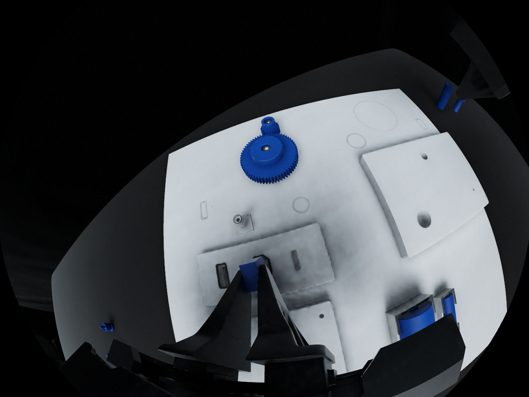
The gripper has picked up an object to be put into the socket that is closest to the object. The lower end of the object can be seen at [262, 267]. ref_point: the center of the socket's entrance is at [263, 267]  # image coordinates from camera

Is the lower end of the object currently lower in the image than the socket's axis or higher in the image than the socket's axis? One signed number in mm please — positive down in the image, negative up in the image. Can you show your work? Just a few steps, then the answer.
Leading end at [262, 267], socket at [263, 267]
Gap along the axis ≈ 3.2 mm
Pushed straight in, it lands at [262, 267]
Its miss has a component of 0.3 px up in the image
Scale that way ≈ 1.18 px/mm
Offset = 0.3 / 1.18 = 0.3 mm
So: -0.3

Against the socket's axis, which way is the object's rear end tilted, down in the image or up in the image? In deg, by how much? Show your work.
Leading end at [262, 267]
20 mm back along its center line: [254, 274]
If it were straight, that would be at [255, 265]
The difference has a component of 9.2 px down in the image
At about 1.38 px/mm, that's 9.2 / 1.38 = 6.7 mm
Its rear end leans asin(6.7 / 20) = 20° that way, so its leading end points up in the image
So: 20 degrees down
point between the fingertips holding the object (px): [253, 270]
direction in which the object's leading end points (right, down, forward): [0.25, 0.08, 0.96]
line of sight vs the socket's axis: 14 degrees
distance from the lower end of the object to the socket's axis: 0.3 mm
